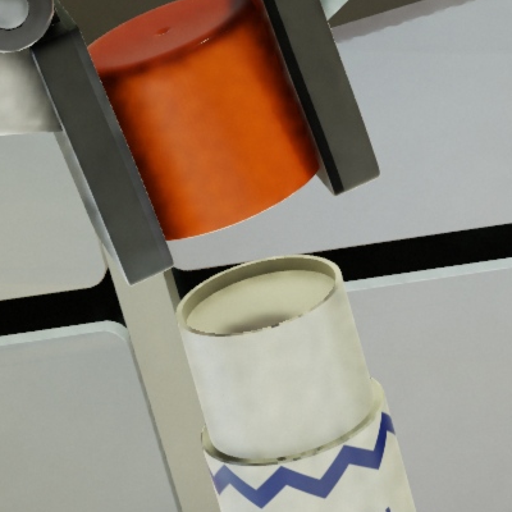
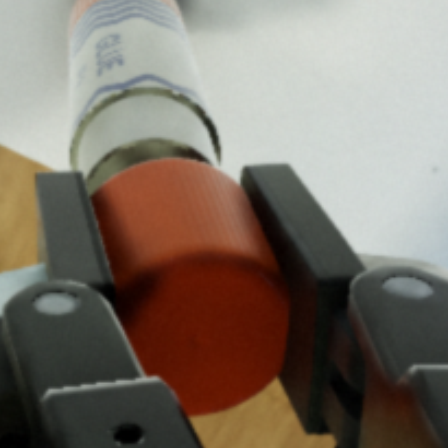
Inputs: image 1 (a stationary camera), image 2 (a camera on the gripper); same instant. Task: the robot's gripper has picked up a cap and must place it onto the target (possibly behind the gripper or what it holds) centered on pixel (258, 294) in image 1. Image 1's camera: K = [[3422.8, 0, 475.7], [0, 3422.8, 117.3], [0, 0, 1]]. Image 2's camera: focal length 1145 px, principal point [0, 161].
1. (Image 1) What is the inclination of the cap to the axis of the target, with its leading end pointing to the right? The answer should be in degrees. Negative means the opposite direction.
7
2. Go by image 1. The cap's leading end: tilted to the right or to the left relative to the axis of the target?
Right
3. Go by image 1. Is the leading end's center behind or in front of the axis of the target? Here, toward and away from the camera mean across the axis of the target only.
In front
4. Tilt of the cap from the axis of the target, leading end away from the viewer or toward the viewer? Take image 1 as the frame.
Toward
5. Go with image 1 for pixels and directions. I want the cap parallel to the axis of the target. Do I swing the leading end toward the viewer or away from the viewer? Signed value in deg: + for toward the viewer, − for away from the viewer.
-4
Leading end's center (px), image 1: [230, 192]
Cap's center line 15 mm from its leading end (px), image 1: [188, 94]
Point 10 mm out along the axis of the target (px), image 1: [240, 230]
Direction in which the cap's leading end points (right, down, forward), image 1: [0.34, 0.88, 0.32]
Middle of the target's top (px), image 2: [152, 205]
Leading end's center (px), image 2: [164, 238]
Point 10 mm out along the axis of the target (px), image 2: [156, 234]
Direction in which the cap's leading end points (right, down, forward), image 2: [-0.05, -0.48, 0.87]
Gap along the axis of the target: 17 mm
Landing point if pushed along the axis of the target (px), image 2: [155, 189]
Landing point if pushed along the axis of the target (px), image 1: [260, 303]
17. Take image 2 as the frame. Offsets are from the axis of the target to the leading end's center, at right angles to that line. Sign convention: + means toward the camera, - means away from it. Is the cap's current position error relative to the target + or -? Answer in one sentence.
The error is +.
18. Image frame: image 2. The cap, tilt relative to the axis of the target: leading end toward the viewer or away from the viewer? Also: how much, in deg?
Toward, 6°
